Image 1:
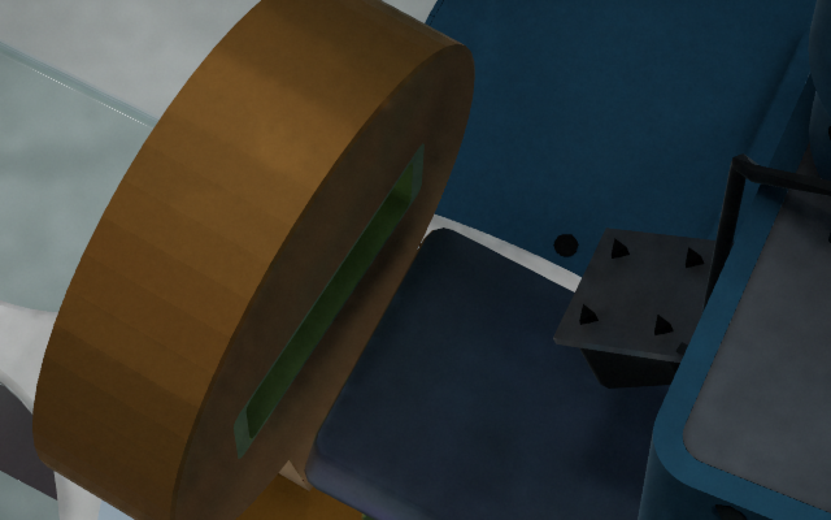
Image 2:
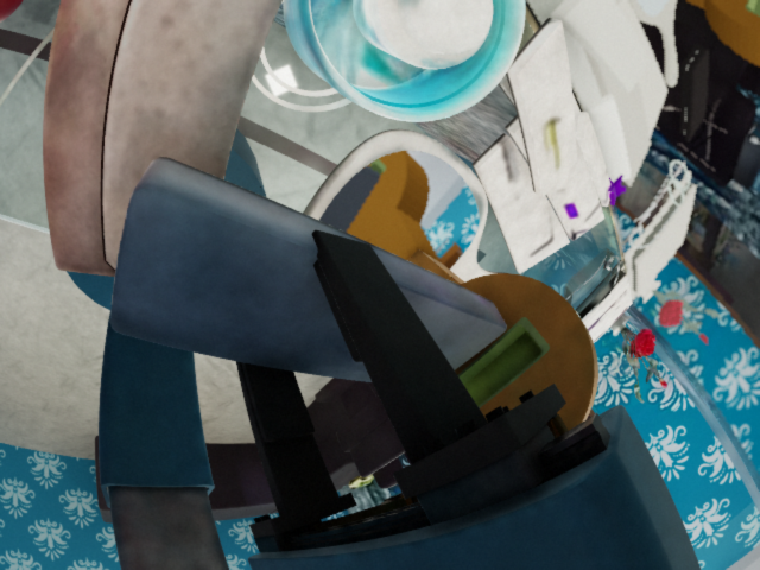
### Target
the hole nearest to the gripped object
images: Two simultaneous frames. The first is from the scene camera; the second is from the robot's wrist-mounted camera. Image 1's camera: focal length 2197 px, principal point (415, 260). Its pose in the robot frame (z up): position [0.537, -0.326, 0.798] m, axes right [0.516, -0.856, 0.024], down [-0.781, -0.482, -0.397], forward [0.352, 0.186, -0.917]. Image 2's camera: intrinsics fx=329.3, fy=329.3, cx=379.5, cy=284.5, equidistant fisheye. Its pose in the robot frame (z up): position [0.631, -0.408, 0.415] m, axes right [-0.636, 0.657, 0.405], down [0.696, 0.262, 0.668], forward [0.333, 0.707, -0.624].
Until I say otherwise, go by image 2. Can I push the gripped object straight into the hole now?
No. Tilt the gripped object's rear end 7° toward the viewer, pivoting on its leading end. Turn it 6° anticlockwise, as seen from its rear end. Shift the gripped object 13 mm toward the bottom of the picture and 17 mm toward the viewer. Then slide it straight in.
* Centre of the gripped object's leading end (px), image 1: (366, 347)
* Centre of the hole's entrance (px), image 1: (332, 300)
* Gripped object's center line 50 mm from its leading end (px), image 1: (566, 451)
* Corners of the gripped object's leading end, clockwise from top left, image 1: (432, 222), (417, 260), (298, 475), (309, 443)
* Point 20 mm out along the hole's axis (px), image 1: (412, 346)
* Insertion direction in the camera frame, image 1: [-0.86, -0.48, 0.19]
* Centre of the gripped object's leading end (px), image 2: (461, 347)
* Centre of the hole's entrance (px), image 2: (488, 374)
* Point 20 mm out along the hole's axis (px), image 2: (474, 373)
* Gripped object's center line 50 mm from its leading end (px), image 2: (402, 333)
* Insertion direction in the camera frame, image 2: [0.66, 0.26, 0.71]
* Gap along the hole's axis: 8 mm
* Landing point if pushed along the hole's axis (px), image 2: (467, 348)
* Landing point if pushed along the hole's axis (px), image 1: (337, 330)
